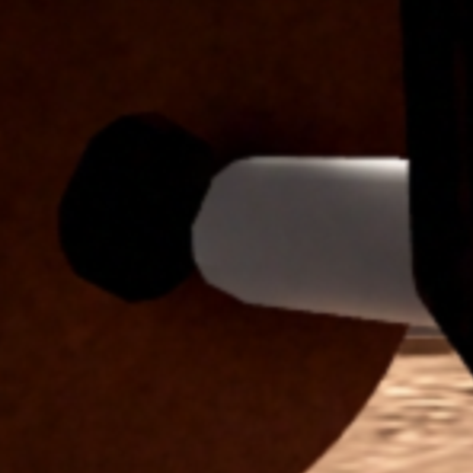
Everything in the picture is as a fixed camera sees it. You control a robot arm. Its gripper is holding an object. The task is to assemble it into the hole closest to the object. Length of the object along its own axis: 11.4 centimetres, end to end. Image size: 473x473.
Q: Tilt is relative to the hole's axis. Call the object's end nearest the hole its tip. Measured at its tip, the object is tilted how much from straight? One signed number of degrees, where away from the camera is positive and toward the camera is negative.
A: +4°
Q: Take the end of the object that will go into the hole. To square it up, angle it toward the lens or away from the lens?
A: Toward the lens
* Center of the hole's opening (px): (142, 208)
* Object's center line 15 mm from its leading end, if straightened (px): (343, 261)
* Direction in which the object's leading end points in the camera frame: [-0.47, -0.17, 0.86]
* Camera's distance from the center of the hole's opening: 20.1 cm
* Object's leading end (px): (253, 230)
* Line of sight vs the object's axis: 29 degrees
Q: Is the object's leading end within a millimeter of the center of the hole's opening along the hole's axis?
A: Yes
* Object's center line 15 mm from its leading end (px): (341, 236)
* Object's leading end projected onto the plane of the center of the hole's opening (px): (247, 228)
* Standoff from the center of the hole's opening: 1.0 mm
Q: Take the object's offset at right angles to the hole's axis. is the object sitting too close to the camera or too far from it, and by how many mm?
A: too far from the camera, 10.9 mm
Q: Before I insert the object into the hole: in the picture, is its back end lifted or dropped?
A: Lifted
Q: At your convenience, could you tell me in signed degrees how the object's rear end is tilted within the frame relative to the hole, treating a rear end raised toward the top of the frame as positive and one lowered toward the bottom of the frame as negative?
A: +7°
